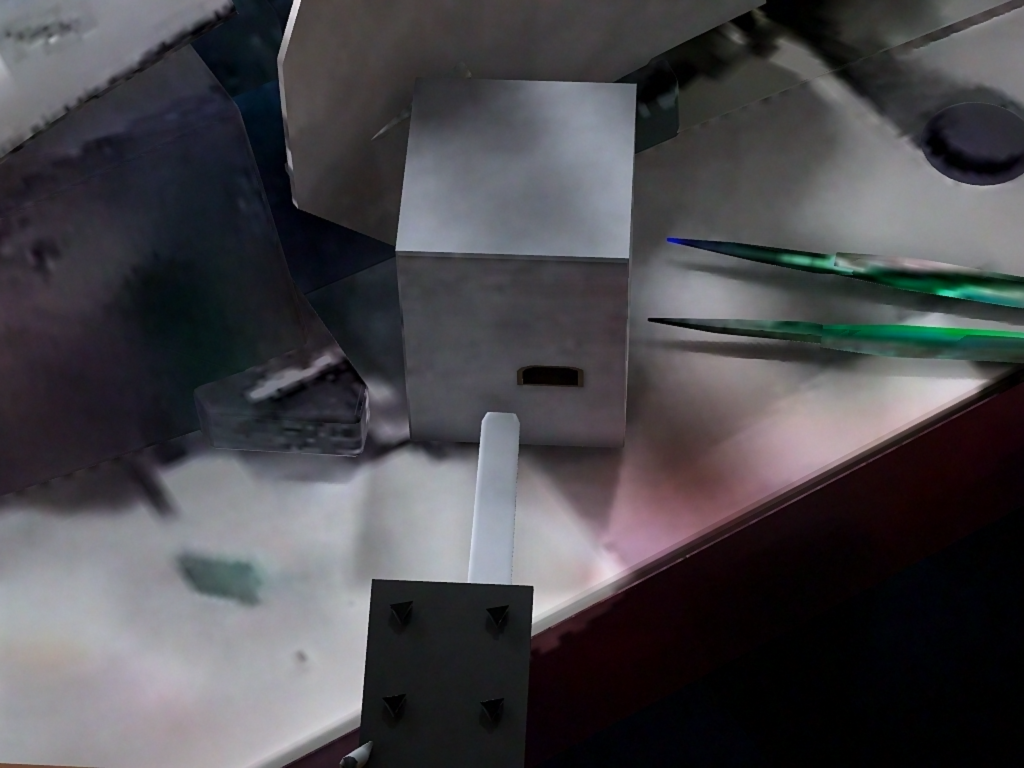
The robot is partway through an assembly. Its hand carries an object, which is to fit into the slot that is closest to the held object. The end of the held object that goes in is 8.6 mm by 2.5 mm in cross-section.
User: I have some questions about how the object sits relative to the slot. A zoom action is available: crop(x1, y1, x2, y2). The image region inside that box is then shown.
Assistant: crop(340, 280, 620, 560)
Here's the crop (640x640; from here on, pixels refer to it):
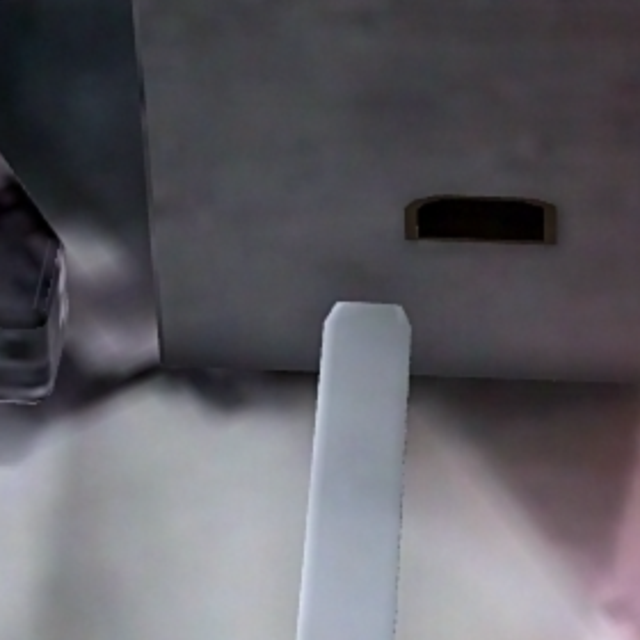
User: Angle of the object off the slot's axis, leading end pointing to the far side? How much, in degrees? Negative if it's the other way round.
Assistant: -16.4
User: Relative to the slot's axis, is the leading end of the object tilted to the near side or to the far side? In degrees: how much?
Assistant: Near side, 16.4 deg
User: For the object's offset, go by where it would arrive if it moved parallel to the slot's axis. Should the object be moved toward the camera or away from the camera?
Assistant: toward the camera
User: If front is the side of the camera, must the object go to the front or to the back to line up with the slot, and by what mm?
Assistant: To the front, 3.1 mm.
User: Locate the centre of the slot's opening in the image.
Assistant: [480, 219]
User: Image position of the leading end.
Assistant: [368, 306]
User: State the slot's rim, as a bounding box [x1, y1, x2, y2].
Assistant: [416, 199, 544, 241]
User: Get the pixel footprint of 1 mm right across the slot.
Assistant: 10.8
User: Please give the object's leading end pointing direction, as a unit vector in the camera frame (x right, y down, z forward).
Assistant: [0.05, -0.92, 0.38]
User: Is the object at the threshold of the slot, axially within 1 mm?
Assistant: No
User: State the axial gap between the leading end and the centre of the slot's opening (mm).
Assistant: 8.7 mm
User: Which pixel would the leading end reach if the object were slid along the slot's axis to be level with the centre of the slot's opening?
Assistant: [374, 233]
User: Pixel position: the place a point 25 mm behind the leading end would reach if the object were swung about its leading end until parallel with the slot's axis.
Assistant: [351, 525]
